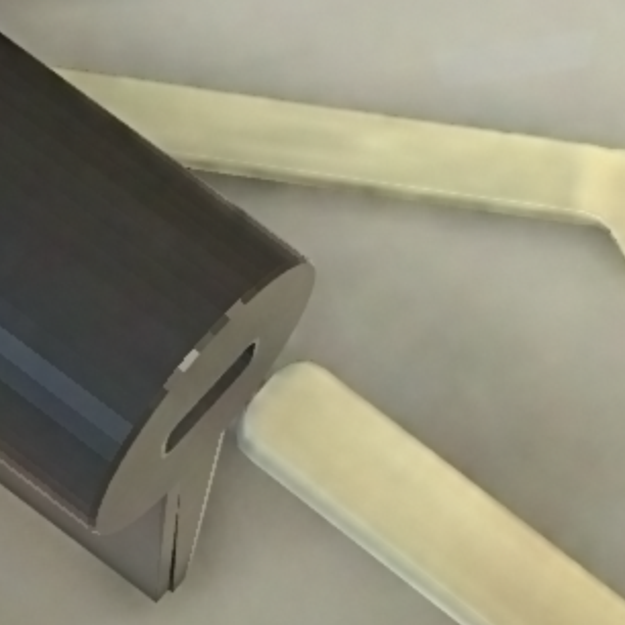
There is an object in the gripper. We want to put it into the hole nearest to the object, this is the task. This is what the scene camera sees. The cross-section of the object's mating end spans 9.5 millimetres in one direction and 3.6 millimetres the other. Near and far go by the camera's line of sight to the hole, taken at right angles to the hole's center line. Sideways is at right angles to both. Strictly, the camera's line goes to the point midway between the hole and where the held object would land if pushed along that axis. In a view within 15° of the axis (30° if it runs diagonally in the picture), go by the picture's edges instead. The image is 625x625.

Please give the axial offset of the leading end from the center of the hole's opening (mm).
3
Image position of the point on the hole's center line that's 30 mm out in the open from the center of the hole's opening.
[503, 615]
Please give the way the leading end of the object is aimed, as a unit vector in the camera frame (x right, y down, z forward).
[-0.79, -0.61, 0.02]
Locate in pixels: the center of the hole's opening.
[210, 397]
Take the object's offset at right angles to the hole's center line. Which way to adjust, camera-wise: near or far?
Far.
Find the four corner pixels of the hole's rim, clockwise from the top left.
[256, 337], [251, 362], [164, 458], [167, 434]
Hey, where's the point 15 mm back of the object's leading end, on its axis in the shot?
[405, 504]
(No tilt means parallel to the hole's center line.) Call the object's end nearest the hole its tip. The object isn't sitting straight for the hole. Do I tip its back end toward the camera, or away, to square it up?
Toward
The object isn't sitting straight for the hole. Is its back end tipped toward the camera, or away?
Away
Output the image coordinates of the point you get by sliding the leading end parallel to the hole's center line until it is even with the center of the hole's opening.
[228, 367]
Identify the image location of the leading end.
[260, 391]
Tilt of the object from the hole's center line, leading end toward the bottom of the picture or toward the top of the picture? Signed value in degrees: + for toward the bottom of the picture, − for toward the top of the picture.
-1
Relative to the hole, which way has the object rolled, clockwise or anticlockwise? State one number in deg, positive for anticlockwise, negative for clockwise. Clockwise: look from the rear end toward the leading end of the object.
0
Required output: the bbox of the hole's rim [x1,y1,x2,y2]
[164, 337, 256, 458]
